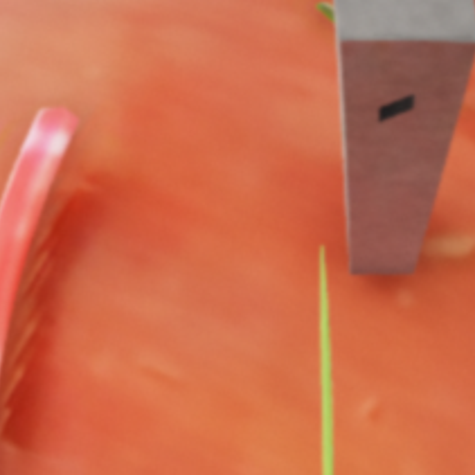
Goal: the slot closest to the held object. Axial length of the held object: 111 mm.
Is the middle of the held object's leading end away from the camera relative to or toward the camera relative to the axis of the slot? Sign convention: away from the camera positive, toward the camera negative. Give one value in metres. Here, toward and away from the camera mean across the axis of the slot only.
-0.0019
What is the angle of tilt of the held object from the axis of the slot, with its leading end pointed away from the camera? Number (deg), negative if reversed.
8
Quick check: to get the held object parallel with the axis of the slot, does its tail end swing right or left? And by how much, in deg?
0°
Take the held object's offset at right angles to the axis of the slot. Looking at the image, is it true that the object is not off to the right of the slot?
Yes
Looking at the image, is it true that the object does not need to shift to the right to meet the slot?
No
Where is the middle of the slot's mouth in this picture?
[396, 108]
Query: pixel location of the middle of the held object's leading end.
[322, 245]
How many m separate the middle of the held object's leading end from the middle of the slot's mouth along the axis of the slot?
0.0225 m
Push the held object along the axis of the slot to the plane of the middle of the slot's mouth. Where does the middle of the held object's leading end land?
[313, 105]
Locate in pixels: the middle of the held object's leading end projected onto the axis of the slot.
[407, 247]
